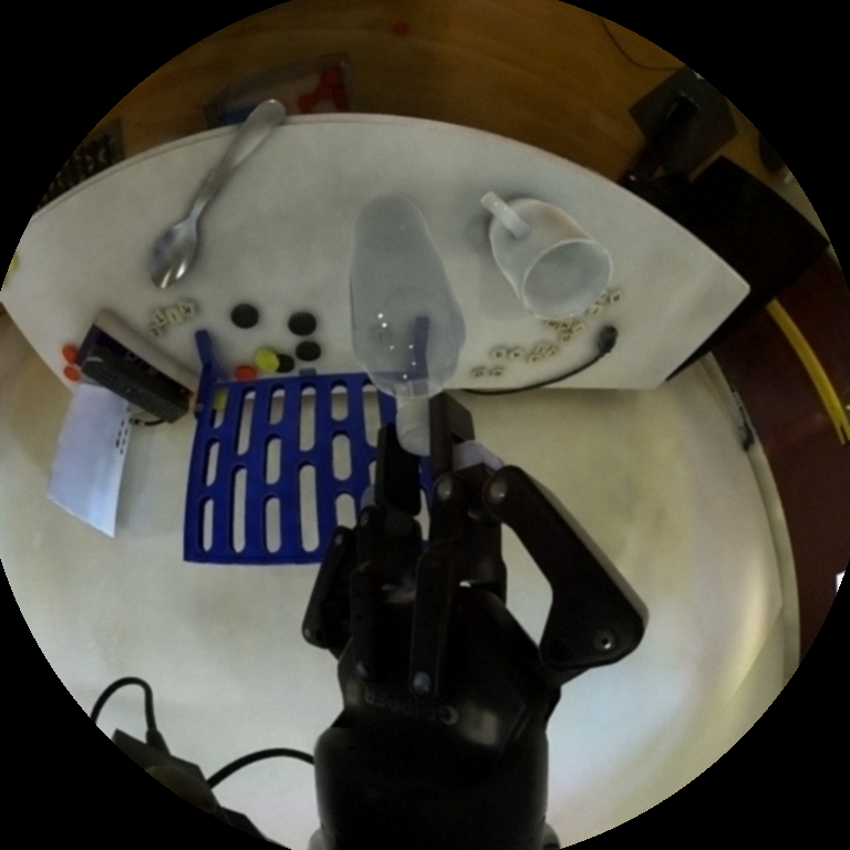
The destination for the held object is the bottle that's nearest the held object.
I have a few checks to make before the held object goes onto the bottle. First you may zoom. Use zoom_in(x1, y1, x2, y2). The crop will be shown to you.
zoom_in(390, 350, 510, 470)
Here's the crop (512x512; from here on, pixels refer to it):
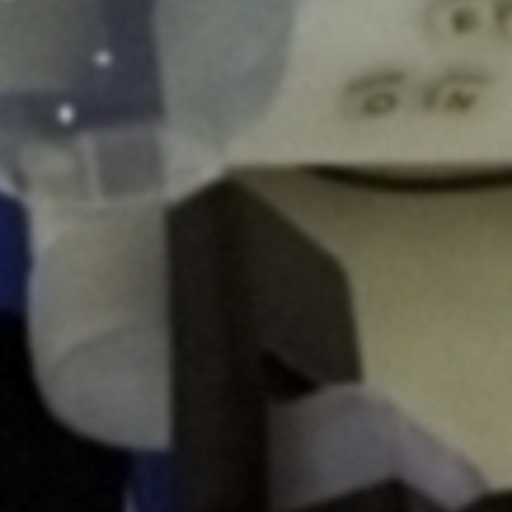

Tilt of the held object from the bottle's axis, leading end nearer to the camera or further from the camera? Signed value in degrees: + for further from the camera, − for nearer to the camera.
8

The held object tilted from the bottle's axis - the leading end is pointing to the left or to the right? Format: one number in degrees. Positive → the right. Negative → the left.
6

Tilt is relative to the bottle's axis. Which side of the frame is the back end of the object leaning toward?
Left

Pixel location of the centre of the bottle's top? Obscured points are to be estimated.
[136, 251]

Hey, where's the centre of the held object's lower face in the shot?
[158, 288]

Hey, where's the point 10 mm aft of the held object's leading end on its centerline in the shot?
[162, 365]

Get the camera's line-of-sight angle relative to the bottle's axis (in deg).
60

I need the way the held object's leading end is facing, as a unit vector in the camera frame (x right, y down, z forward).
[-0.04, -0.81, 0.58]

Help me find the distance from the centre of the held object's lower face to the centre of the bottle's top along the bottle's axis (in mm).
5.2

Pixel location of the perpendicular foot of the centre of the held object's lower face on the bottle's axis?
[143, 292]

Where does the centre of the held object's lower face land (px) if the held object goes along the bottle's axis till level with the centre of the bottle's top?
[150, 247]
